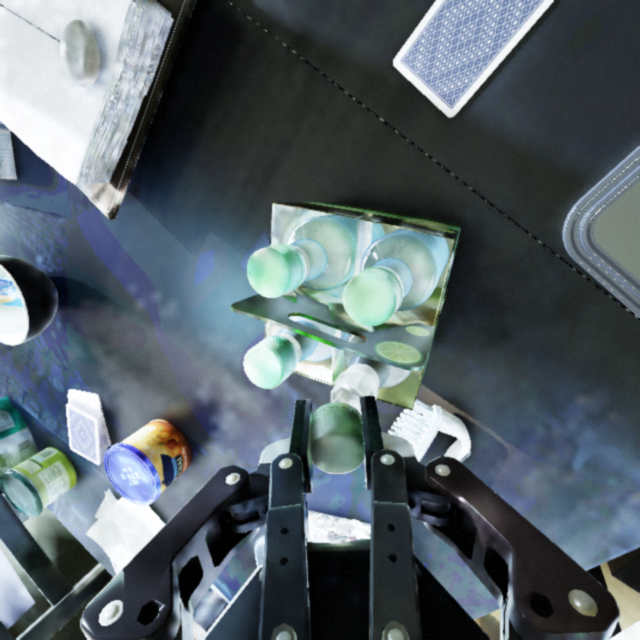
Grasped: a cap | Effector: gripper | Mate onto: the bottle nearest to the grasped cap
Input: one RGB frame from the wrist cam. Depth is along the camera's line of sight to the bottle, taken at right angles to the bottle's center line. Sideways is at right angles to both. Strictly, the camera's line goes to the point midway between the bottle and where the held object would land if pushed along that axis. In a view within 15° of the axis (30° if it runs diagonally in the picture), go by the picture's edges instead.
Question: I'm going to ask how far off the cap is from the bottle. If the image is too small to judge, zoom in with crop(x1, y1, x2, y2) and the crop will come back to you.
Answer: crop(270, 370, 390, 490)
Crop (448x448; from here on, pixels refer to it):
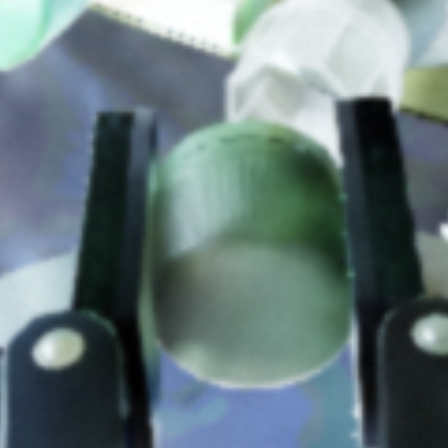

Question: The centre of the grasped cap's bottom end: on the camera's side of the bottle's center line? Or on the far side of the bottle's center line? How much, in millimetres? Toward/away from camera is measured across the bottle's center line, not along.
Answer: Far side, 3 mm

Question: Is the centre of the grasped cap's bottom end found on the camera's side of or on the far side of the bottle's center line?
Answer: Far side

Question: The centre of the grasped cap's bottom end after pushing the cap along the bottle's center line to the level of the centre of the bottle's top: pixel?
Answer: [288, 134]

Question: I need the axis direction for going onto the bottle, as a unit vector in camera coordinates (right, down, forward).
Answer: [0.38, -0.29, 0.88]

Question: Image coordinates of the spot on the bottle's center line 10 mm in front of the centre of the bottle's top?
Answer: [268, 155]

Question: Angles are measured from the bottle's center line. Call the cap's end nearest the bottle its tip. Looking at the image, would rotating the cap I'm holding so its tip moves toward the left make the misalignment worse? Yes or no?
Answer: Yes

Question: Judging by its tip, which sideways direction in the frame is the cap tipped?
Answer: Left

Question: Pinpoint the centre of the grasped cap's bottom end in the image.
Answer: [250, 196]

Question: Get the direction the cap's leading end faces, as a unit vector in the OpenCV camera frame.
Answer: [0.03, -0.44, 0.90]

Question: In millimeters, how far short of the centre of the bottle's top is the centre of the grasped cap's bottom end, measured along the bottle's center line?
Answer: 16 mm

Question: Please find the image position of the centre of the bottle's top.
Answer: [292, 118]
